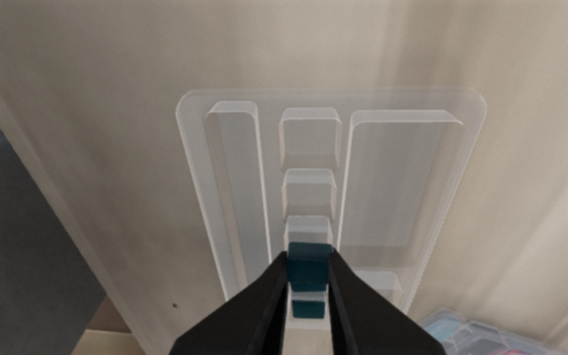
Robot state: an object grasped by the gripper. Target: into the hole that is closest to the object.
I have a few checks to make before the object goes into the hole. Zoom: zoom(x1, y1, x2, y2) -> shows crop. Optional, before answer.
zoom(250, 200, 350, 300)
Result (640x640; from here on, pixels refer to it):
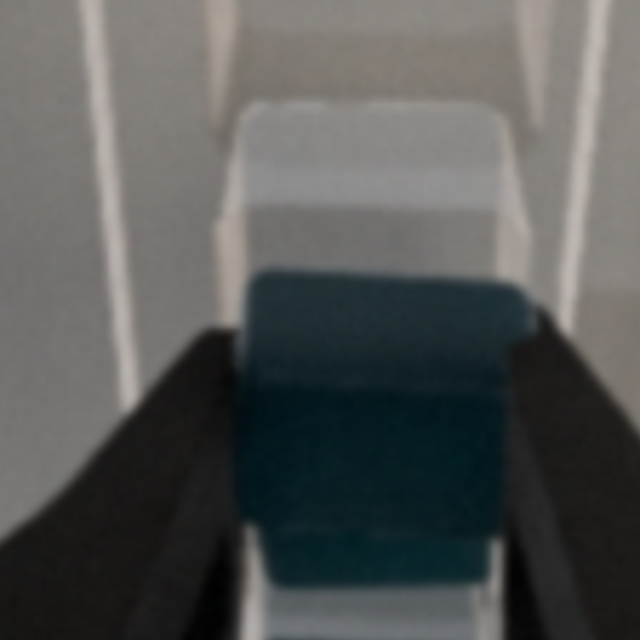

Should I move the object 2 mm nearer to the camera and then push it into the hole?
Not yet. Tilt the object's tail end 2 degrees nearer to the camera, pivoting on its leading end. Roll it 4 degrees anticlockwise, as seen from its tail end. Then make that move, and slide it straight in.

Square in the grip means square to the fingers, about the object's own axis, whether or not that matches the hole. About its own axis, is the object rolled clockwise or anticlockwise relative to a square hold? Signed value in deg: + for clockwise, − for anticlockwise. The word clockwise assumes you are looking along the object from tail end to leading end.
+6

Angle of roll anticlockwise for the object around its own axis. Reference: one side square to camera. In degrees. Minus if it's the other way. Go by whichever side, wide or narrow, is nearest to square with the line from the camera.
-5
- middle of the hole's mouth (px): (371, 318)
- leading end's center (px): (378, 348)
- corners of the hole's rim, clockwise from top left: (215, 206), (535, 213), (515, 421), (224, 412)
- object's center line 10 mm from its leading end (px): (379, 467)
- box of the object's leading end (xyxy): [236, 252, 534, 437]
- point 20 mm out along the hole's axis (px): (373, 559)
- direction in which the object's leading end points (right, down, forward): [0.06, -0.63, 0.78]
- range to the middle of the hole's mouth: 14.4 cm
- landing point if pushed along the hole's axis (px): (378, 336)
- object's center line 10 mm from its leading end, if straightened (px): (379, 463)
